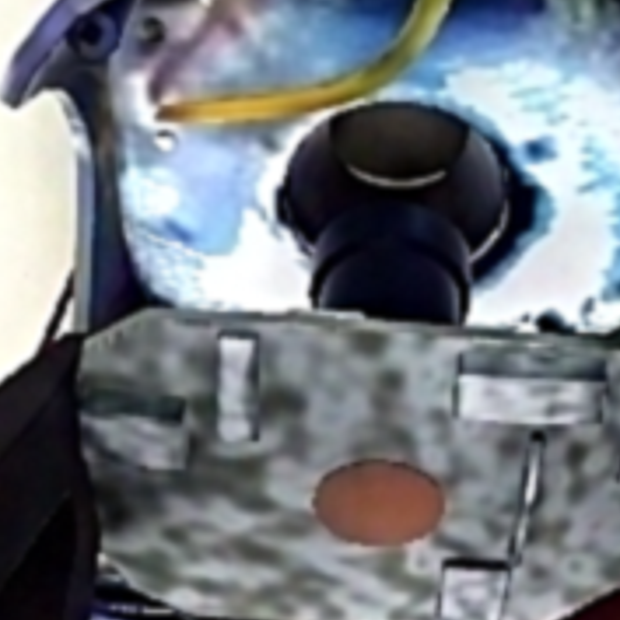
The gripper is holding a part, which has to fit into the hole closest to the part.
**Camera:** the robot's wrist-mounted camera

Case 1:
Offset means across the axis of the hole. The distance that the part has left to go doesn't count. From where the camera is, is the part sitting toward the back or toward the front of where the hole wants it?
back
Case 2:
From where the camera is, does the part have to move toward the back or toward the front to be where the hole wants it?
front
